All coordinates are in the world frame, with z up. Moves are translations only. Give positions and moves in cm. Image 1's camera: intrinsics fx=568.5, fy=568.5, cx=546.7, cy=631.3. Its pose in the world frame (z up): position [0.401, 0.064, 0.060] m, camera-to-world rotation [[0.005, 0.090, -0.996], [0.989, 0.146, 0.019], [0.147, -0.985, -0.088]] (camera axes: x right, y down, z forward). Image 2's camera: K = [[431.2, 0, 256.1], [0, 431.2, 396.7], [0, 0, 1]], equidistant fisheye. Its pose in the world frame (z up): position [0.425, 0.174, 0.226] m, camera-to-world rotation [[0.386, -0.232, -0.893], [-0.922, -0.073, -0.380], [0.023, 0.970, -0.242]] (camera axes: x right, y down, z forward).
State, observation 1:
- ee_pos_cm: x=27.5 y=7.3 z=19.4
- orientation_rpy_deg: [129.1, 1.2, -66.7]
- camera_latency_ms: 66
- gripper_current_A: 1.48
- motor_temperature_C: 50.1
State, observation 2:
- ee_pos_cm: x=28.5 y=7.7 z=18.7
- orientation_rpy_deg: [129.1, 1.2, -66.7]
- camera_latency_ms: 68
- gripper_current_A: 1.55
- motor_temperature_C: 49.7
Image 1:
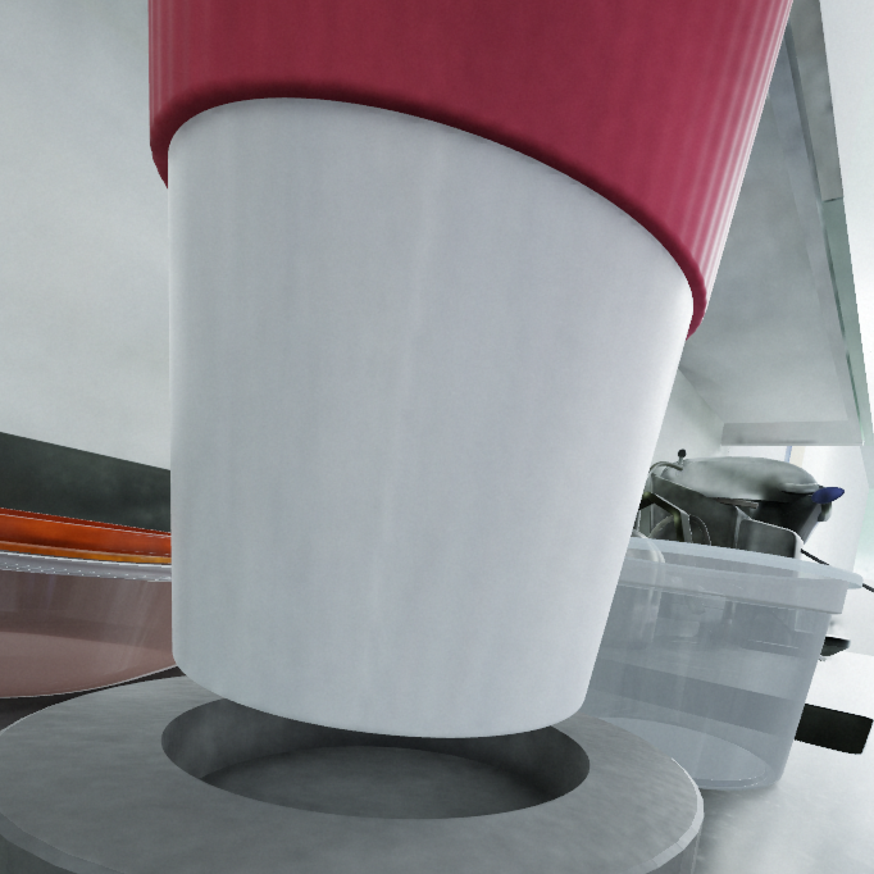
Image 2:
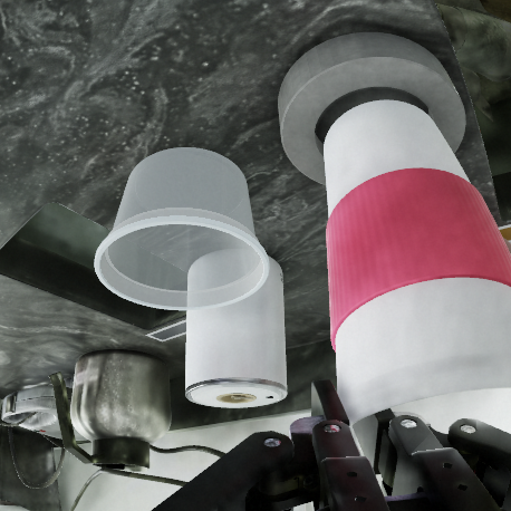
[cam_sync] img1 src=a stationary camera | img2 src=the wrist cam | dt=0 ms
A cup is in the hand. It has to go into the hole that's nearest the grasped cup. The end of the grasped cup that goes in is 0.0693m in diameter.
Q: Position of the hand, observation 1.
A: x=27.5 y=7.3 z=19.4
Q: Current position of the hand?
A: x=28.5 y=7.7 z=18.7
